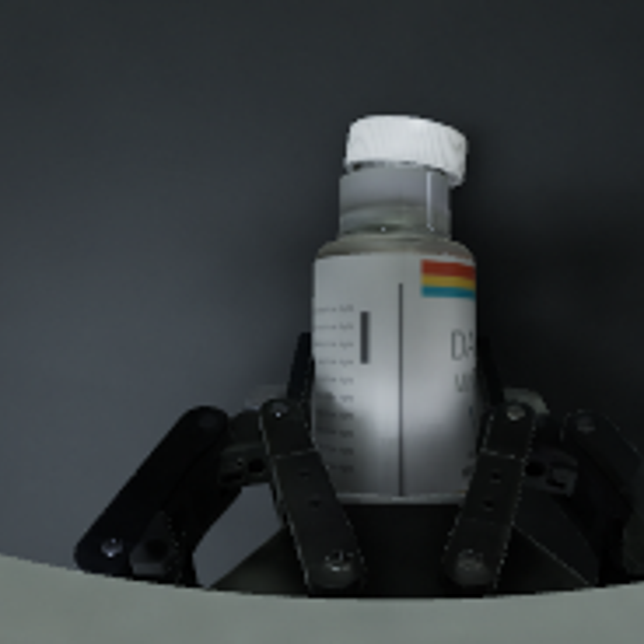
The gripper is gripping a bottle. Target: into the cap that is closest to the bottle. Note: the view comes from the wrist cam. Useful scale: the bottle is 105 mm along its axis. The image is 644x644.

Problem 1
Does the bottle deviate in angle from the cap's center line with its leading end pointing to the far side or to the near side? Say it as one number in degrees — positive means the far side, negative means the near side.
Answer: 3
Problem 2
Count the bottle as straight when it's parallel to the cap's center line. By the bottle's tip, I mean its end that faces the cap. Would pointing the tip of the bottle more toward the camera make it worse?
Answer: No
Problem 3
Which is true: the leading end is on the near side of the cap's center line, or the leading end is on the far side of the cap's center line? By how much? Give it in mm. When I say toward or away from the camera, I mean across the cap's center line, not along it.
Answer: Hard to tell from this view: probably between 12 mm to the near side and 11 mm to the far side. A closer look or another angle would help.
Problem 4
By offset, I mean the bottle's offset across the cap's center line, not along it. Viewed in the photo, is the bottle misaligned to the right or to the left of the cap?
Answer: Left
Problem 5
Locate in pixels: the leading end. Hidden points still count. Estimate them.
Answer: (394, 181)
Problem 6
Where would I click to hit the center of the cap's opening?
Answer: (403, 174)
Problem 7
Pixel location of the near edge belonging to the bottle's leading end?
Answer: (396, 166)
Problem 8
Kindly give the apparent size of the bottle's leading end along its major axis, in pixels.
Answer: 108 px
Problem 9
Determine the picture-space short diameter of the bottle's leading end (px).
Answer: 27 px
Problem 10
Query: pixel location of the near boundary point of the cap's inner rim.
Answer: (405, 162)
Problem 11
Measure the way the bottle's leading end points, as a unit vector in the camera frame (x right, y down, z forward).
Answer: [0.00, -0.99, 0.17]
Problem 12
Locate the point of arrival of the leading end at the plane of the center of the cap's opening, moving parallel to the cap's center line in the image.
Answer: (396, 169)
